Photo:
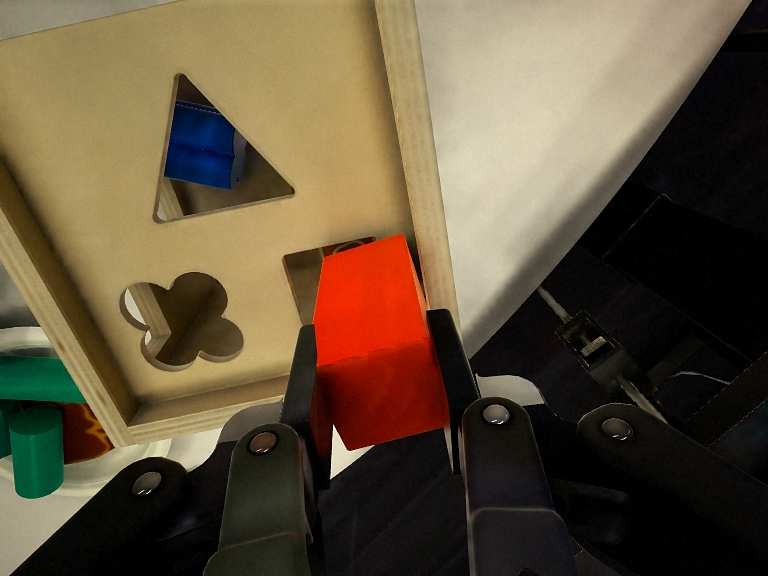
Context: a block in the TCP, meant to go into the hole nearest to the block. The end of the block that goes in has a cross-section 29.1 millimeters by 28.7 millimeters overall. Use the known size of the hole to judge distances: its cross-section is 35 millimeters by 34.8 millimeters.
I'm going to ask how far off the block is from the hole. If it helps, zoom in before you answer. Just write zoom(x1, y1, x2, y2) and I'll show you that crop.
zoom(250, 140, 560, 450)
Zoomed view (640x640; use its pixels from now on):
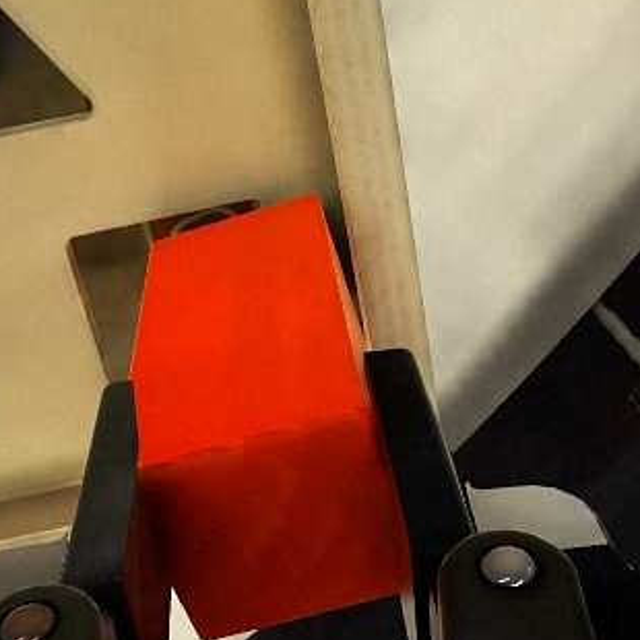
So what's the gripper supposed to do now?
Tilt the block's rear end 4.0 degrees to the near side, pivoting on its leading end. Turn it 6.9 degrees clockwise, as seen from its rear end. Move the block 12.9 mm left and 6.1 mm to the far side. Then slide it straight in.
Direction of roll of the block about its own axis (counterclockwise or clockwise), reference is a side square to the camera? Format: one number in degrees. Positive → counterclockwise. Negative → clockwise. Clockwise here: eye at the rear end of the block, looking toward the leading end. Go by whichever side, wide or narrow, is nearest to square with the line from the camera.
14.2
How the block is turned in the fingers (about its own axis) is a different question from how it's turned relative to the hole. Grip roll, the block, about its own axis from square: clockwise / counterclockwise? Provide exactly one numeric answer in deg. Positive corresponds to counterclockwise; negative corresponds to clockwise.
11.1
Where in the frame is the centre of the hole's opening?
(186, 308)
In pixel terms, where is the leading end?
(259, 288)
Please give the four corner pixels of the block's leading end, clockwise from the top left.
(149, 241), (315, 188), (362, 333), (209, 379)
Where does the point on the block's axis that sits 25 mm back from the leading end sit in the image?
(266, 368)
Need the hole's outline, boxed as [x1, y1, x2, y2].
[63, 197, 299, 409]
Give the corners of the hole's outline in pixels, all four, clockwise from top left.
(63, 239), (262, 197), (299, 372), (117, 409)
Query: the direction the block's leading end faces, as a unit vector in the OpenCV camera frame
[-0.05, -0.49, 0.87]
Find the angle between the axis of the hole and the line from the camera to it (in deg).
25.4
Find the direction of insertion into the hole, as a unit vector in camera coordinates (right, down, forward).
[-0.07, -0.43, 0.90]
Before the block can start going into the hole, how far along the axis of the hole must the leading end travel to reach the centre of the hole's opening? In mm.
6.1 mm
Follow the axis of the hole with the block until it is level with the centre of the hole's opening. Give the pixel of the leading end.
(257, 274)
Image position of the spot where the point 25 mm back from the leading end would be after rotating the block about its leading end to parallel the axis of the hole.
(268, 358)
